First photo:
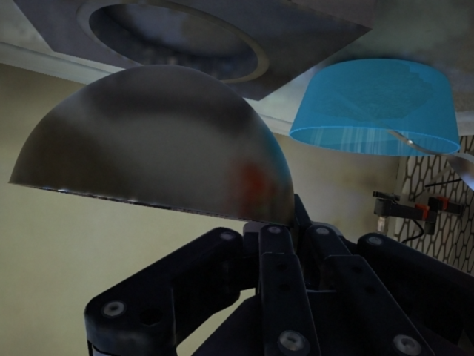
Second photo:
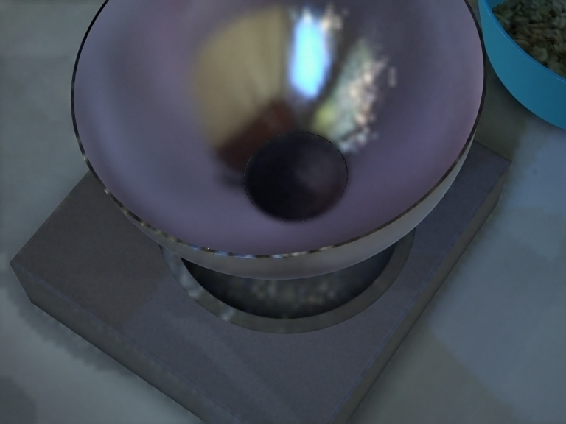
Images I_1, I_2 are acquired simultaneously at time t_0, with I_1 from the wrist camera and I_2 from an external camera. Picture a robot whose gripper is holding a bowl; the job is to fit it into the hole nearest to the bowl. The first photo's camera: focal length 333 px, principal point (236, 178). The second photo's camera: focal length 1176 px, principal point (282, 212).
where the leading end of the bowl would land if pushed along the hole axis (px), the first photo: (191, 54)
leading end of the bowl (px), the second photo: (296, 176)
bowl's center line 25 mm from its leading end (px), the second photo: (288, 138)
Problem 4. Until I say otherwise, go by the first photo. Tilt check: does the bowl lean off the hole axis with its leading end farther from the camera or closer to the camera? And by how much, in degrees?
6° farther
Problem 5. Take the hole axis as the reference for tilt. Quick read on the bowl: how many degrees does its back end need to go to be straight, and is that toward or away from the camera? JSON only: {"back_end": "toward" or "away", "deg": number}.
{"back_end": "away", "deg": 6}
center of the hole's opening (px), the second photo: (285, 210)
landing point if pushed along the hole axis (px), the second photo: (296, 195)
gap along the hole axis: 14.0 mm
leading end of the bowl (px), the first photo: (186, 82)
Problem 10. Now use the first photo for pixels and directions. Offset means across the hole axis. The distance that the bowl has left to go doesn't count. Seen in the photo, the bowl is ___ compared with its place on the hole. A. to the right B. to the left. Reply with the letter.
A
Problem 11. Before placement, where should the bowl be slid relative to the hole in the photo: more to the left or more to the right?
It should be slid more to the left.
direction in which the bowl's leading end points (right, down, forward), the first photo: [0.16, -0.98, 0.14]
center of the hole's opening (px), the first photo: (177, 50)
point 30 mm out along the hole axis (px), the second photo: (285, 170)
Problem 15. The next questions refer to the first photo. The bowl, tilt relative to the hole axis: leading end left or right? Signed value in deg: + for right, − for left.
1
